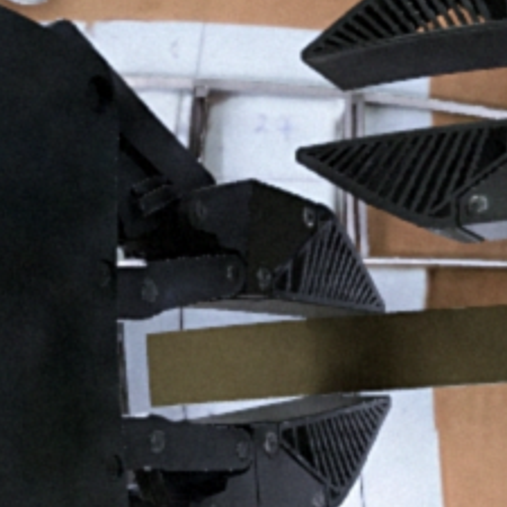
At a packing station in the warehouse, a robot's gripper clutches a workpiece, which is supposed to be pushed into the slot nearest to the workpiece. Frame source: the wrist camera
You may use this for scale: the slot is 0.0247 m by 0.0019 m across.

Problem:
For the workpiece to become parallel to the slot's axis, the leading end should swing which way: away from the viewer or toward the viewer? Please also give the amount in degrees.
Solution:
Toward, 1°
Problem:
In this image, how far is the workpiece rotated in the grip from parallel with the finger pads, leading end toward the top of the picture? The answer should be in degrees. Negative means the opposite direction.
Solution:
-2
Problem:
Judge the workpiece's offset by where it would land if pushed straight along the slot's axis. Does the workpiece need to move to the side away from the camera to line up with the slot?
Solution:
No
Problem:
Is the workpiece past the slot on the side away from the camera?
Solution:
Yes
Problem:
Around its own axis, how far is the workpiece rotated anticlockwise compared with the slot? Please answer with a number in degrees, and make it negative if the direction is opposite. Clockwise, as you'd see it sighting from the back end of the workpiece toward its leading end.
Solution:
0
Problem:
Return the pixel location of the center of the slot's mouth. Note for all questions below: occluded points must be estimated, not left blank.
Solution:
(122, 380)
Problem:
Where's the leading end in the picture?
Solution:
(148, 371)
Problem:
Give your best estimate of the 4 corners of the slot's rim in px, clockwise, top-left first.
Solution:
(118, 340), (121, 340), (127, 419), (124, 419)
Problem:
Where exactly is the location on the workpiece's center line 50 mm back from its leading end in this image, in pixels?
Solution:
(286, 359)
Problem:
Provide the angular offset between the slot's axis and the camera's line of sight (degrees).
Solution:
61°
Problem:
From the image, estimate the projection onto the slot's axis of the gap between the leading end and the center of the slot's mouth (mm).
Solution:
7 mm
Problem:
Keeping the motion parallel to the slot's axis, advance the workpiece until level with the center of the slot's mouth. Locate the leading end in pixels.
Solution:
(130, 372)
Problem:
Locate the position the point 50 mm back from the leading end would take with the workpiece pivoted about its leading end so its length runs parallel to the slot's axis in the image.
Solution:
(287, 359)
